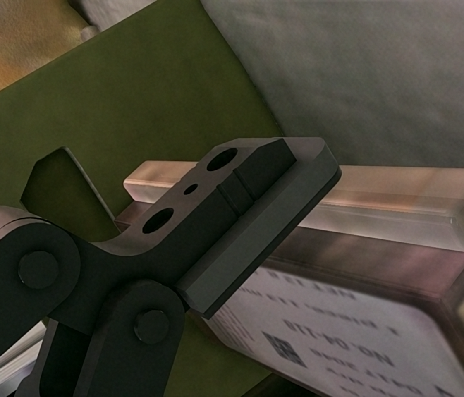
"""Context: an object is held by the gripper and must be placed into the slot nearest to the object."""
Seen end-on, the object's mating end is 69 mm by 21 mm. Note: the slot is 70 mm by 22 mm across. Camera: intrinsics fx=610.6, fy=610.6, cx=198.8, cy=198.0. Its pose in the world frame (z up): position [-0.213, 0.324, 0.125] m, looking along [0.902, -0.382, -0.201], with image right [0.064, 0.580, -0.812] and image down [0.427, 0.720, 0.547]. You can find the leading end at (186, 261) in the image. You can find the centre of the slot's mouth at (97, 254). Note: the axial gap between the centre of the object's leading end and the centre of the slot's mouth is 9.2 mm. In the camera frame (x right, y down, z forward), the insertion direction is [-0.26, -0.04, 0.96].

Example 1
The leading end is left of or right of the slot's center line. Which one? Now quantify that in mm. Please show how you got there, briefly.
Leading end at (186, 261), slot at (97, 254)
Gap along the axis ≈ 9.2 mm
Pushed straight in, it lands at (179, 258)
Its miss has a component of 82.4 px right
Scale that way ≈ 3.03 px/mm
Offset = 82.4 / 3.03 = 27.2 mm
So: 27.2 mm right
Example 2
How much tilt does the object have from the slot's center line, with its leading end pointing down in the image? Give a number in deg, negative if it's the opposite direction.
-1
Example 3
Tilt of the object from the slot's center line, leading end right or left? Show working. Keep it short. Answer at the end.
Leading end at (186, 261)
50 mm back along its center line: (286, 291)
If it were straight, that would be at (237, 290)
The difference has a component of 52.1 px right
At about 3.85 px/mm, that's 52.1 / 3.85 = 13.5 mm
Its rear end leans asin(13.5 / 50) = 16° that way, so its leading end points left
So: left
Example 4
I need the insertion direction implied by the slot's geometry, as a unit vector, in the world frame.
[0.84, -0.55, 0.00]
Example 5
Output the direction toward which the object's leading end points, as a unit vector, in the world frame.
[0.71, -0.67, 0.21]
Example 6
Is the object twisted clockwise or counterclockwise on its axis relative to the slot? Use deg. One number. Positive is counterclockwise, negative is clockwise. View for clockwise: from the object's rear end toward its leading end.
8
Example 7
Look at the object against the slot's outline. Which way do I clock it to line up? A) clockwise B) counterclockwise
A
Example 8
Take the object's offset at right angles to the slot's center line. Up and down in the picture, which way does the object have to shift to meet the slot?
Up
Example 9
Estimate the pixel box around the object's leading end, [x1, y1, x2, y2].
[114, 161, 256, 341]
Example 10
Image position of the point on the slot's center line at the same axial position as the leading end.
(100, 257)
